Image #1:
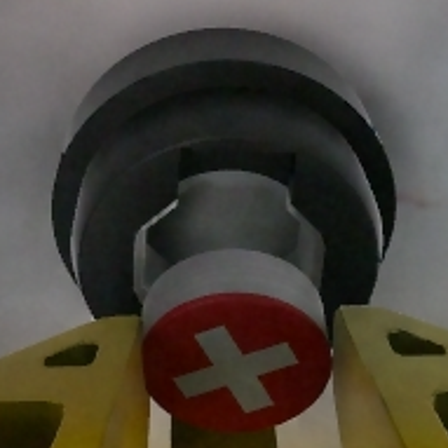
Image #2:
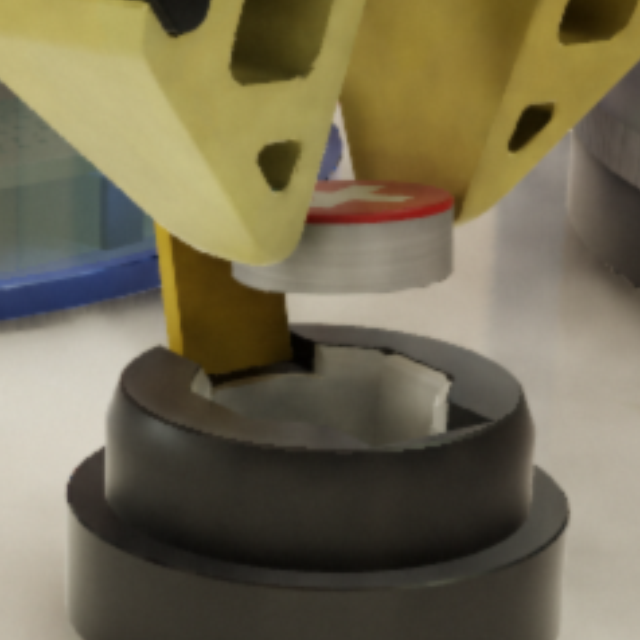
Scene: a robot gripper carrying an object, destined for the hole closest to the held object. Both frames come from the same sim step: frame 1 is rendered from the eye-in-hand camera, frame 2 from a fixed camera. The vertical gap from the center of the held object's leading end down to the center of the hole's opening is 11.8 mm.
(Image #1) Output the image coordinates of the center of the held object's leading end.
[232, 315]

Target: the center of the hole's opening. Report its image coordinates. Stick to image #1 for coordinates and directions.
[228, 258]

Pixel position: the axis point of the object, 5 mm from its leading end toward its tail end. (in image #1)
[233, 349]

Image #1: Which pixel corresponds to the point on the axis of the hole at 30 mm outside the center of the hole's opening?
[246, 444]

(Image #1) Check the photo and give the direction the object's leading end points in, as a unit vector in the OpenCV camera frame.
[0.02, -0.45, 0.89]

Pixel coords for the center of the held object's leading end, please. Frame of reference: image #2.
[342, 275]

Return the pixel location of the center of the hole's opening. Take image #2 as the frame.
[332, 386]

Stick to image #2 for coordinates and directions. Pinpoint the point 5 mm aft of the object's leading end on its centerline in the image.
[342, 225]

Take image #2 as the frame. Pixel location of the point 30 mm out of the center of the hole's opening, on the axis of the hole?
[345, 96]

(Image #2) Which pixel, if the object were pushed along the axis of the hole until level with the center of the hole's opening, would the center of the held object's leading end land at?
[337, 387]

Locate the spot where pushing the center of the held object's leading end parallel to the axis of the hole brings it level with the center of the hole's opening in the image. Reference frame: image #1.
[226, 255]

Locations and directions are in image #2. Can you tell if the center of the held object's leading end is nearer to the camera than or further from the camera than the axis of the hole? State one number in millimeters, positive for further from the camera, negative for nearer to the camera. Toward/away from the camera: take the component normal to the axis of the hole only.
-0.1

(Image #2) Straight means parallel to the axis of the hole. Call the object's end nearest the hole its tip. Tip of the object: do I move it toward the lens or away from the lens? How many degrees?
Away from the lens, 5°

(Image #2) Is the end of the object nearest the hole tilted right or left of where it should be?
right

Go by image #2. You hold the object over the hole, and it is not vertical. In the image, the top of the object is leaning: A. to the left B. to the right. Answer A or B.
A
